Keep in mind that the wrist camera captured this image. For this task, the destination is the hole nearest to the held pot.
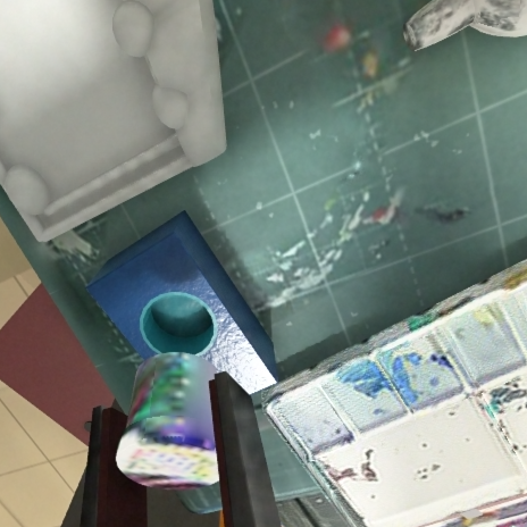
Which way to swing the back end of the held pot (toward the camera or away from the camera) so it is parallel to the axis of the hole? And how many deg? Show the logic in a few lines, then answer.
If it were straight, the held pot would be seen about 38° from end-on
It's seen about 54° from end-on
Its back end leans 54 - 38 = 16° away from the camera, so its leading end points toward the camera
=> toward, 16 degrees

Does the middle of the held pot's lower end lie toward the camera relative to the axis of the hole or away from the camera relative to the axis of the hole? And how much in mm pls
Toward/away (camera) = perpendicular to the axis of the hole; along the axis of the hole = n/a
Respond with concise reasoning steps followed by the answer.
Leading end at [177, 378], hole at [178, 327]
Gap along the axis ≈ 44.4 mm
Pushed straight in, it lands at [191, 316]
Its miss has a component of 13.7 px toward the camera
Scale that way ≈ 1.98 px/mm
Offset = 13.7 / 1.98 = 6.9 mm
=> toward, 6.9 mm

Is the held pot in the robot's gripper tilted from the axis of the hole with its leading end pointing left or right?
left

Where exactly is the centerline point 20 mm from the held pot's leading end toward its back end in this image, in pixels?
[175, 432]

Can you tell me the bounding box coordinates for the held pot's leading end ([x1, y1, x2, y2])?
[136, 352, 218, 401]

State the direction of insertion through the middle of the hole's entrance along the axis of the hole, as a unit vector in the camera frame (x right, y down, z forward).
[0.13, -0.44, 0.89]

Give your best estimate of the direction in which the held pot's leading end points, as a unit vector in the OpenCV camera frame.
[0.03, -0.70, 0.72]

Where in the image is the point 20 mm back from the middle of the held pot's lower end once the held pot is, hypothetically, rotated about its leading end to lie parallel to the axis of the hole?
[168, 419]

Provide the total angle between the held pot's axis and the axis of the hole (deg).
18 degrees
